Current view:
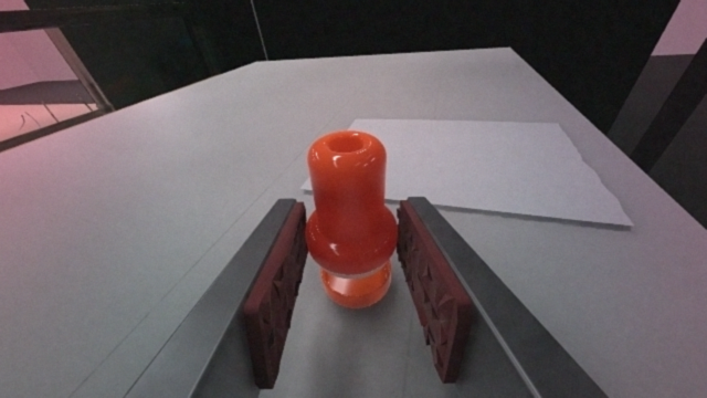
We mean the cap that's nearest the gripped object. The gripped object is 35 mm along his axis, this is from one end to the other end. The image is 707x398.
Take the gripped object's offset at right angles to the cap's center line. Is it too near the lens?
Yes
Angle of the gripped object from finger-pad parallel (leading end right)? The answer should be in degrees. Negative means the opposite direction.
2.5
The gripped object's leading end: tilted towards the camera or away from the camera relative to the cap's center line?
Away
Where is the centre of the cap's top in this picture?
(355, 265)
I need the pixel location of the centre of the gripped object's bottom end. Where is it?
(352, 249)
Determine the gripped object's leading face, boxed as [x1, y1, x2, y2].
[316, 224, 389, 281]
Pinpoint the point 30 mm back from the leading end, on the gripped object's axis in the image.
(347, 164)
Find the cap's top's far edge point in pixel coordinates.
(351, 239)
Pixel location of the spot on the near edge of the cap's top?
(360, 297)
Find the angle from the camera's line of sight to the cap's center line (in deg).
37.9°
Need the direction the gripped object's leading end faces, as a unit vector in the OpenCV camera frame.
[0.04, 0.78, 0.63]
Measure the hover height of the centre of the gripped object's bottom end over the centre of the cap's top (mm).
14.9 mm
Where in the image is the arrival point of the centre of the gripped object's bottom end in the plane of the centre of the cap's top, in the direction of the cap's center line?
(356, 278)
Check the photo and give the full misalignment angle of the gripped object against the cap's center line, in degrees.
3.3°
